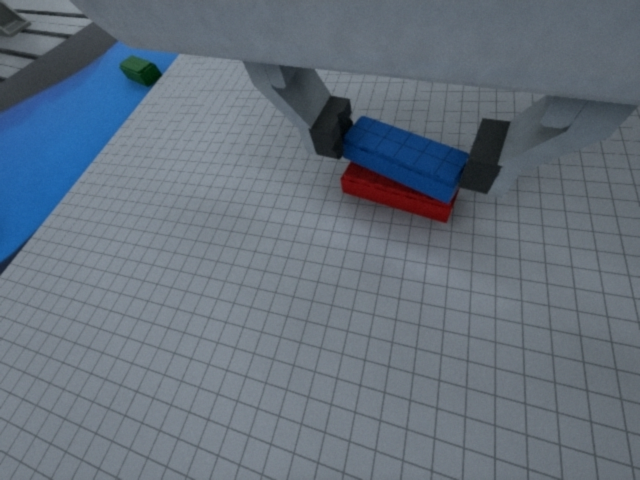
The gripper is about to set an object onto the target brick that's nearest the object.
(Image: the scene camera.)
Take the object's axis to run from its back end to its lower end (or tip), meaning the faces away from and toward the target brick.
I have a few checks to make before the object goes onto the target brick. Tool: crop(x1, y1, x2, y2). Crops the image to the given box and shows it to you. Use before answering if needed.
crop(280, 90, 520, 330)
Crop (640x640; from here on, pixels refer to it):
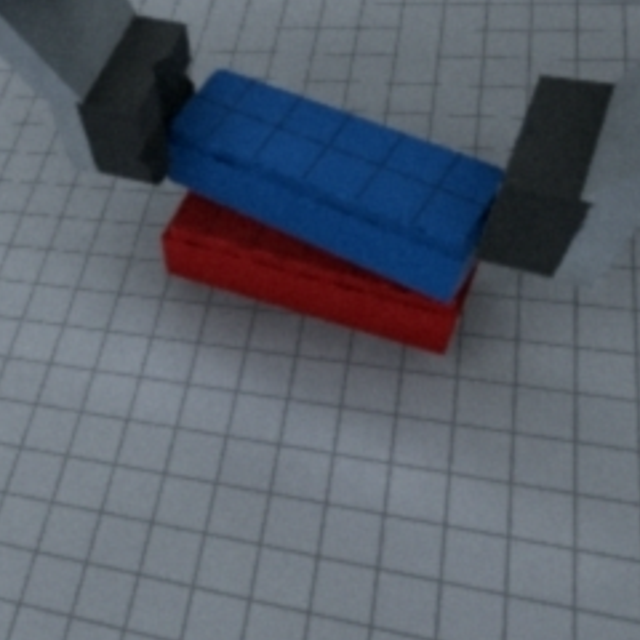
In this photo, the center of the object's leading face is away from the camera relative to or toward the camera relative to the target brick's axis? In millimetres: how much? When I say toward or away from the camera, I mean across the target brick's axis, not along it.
2.8 mm away
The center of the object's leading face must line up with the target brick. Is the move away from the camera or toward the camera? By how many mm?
2.8 mm toward
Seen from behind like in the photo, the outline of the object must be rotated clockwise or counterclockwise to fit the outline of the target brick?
counterclockwise
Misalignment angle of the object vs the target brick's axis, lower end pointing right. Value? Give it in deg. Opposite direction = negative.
1
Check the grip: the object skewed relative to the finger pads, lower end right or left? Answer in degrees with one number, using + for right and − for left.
0
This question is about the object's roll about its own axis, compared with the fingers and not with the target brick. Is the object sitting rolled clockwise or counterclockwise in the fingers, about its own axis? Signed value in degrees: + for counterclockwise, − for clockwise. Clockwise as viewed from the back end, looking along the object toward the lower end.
-12
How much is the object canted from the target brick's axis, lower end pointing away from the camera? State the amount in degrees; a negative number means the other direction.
4
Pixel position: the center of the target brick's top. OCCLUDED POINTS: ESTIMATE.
x=316, y=230
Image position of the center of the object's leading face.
x=323, y=199
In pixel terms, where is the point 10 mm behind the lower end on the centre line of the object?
x=327, y=153
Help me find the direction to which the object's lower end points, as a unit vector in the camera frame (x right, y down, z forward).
[0.21, 0.41, 0.89]
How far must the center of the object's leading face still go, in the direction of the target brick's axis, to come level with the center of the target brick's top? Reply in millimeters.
3.9 mm
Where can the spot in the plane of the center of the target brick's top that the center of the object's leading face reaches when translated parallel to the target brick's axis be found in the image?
x=322, y=216
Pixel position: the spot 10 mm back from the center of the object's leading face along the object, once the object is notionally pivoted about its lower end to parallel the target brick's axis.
x=328, y=149
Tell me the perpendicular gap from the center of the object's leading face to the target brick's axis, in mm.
2.8
